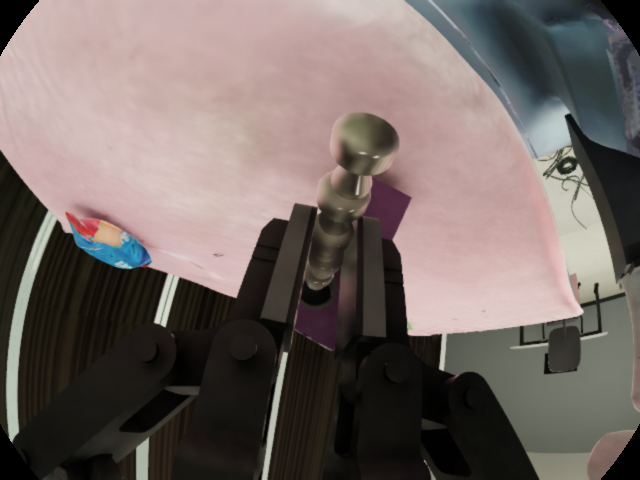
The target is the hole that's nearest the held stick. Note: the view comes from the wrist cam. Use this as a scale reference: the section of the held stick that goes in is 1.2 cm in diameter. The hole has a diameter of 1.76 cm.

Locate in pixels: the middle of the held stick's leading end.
[315, 281]
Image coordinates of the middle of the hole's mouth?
[315, 287]
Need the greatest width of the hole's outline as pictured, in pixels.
37 px
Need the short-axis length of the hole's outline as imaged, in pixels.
35 px
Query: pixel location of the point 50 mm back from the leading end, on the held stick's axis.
[333, 226]
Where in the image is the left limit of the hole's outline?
[296, 287]
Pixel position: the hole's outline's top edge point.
[315, 269]
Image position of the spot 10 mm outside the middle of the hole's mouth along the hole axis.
[315, 282]
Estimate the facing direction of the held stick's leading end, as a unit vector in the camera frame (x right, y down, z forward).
[-0.11, 0.44, 0.89]
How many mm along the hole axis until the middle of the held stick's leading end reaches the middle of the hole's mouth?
Unclear when looking along the axis: about 0 to 13 mm. A look from the side would settle it.
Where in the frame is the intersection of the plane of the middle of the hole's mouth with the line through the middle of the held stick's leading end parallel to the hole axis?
[315, 287]
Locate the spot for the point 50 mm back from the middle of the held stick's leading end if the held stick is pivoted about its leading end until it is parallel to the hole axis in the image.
[321, 233]
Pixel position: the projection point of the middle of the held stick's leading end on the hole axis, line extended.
[315, 282]
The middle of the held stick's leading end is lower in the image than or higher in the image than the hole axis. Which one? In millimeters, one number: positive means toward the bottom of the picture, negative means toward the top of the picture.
-0.2
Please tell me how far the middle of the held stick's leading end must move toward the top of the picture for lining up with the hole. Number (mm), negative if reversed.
-0.2
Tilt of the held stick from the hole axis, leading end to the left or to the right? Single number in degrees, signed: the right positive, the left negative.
-3.6
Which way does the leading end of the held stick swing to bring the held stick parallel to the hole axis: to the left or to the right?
Right
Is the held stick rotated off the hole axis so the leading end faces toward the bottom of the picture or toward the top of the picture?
Down
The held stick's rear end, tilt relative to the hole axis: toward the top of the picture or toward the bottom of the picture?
Up
